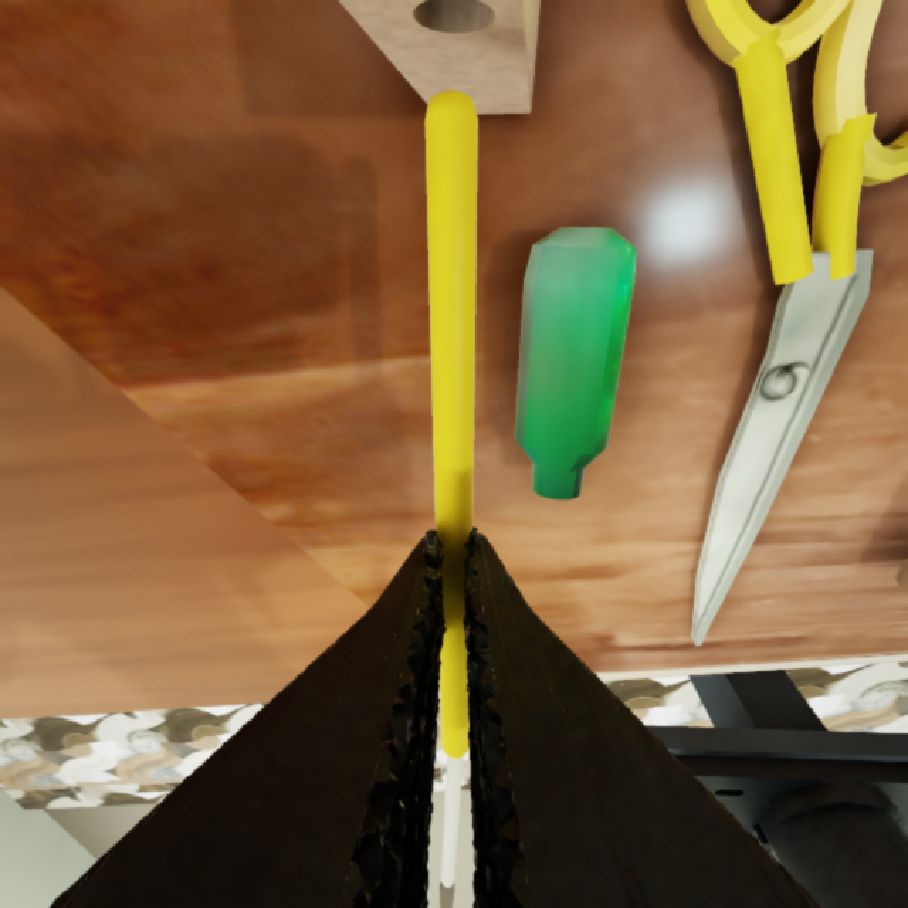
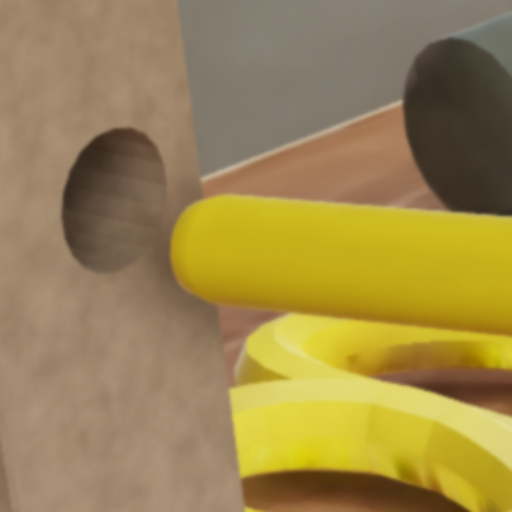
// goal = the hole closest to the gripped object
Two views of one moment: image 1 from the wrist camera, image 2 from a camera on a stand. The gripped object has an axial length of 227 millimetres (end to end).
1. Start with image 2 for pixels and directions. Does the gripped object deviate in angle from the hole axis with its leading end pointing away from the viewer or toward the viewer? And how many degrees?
1 deg away
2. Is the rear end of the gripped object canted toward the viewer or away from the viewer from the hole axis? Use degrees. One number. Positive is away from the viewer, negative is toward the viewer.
-1
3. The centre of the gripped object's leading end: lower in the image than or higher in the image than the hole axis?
lower
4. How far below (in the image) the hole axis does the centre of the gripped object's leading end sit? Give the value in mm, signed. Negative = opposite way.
2
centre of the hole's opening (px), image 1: (454, 16)
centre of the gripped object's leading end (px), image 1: (451, 95)
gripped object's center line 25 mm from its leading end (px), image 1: (450, 276)
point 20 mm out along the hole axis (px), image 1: (451, 188)
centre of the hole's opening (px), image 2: (115, 200)
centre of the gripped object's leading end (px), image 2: (193, 247)
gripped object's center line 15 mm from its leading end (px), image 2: (353, 262)
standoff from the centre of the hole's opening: 8 mm
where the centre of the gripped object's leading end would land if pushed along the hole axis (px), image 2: (112, 228)
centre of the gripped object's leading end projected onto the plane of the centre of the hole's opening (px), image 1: (452, 23)
